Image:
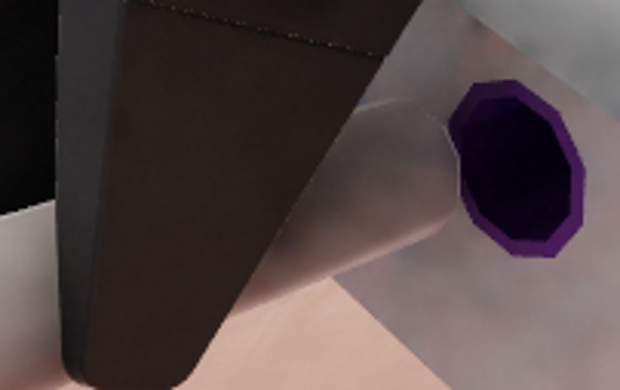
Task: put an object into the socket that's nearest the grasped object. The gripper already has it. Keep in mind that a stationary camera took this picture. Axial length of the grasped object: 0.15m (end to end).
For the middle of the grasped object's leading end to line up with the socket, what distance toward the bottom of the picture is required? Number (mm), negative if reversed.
4.9
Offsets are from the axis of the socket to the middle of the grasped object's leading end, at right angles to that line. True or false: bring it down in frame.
True
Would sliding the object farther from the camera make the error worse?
Yes
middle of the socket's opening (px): [513, 170]
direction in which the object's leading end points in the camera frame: [0.71, -0.27, 0.65]
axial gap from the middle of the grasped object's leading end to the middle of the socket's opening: 5.9 mm
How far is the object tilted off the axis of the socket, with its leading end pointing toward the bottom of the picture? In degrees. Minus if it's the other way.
1.1
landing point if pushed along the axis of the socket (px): [458, 147]
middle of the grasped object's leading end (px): [423, 160]
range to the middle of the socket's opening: 15.8 cm
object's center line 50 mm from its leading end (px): [39, 298]
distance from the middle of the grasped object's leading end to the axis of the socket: 9.0 mm
